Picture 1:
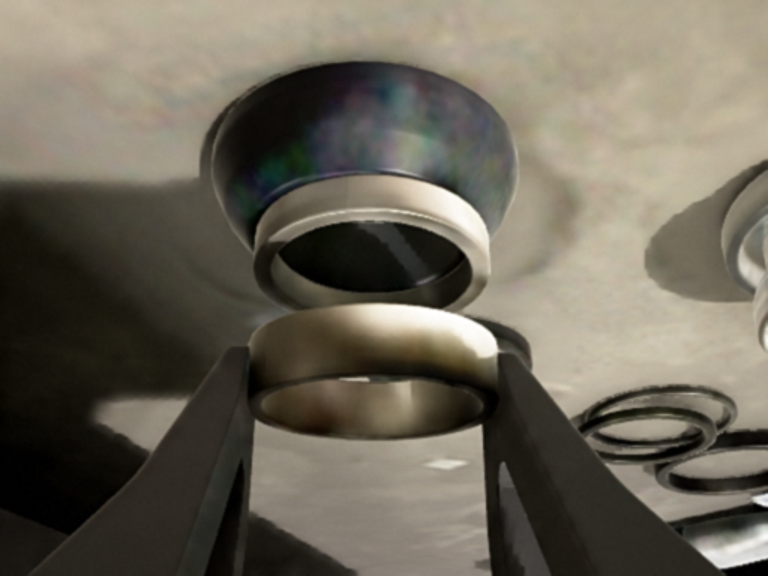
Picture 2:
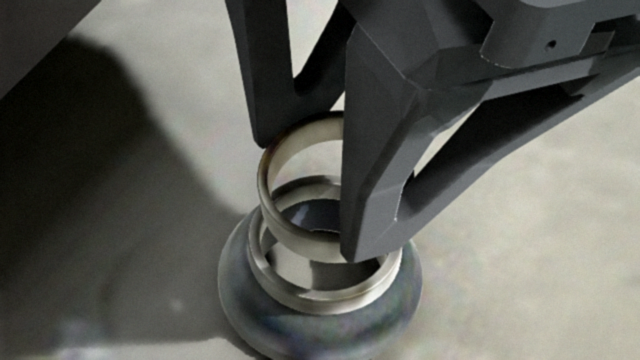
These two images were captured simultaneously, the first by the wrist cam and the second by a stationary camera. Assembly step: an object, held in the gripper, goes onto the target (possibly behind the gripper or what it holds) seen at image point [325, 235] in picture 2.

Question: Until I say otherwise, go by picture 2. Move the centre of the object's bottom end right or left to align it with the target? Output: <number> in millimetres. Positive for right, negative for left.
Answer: -2.4
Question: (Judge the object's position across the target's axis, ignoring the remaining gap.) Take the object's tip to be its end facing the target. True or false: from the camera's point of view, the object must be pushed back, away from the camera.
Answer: False
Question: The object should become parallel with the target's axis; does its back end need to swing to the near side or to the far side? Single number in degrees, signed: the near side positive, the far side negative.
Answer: -5
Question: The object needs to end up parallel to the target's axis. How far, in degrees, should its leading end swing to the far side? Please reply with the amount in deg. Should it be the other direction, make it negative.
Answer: -5
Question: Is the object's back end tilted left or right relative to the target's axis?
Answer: left
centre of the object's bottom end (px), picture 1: (372, 348)
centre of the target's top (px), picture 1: (371, 277)
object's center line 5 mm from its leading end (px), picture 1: (372, 383)
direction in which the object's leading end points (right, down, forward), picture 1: [0.00, -0.92, 0.39]
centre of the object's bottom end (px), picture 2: (338, 196)
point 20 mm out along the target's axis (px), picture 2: (327, 182)
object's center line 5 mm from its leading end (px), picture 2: (336, 184)
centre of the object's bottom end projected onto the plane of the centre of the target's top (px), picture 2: (336, 231)
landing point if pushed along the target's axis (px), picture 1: (373, 267)
